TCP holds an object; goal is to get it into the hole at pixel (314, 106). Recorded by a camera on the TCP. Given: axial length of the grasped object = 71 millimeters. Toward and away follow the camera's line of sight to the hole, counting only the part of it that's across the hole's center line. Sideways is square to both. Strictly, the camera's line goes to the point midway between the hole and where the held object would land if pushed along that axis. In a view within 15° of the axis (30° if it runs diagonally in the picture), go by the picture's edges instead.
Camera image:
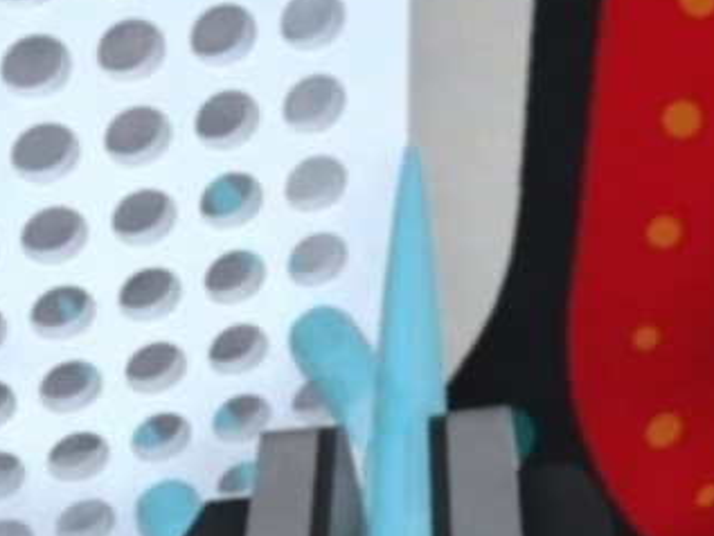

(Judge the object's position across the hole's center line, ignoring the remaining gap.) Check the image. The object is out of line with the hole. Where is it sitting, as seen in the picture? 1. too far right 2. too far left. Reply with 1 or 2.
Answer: 1

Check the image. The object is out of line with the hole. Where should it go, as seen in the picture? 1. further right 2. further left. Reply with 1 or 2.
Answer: 2

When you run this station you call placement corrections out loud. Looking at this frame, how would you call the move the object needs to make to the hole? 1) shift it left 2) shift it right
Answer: 1

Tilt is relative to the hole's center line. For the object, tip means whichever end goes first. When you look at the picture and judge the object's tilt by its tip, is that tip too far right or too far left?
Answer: The tip is too far right.

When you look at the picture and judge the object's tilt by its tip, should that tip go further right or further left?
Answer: The tip should go further left.

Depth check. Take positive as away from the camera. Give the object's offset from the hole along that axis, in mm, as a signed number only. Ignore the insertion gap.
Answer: +7
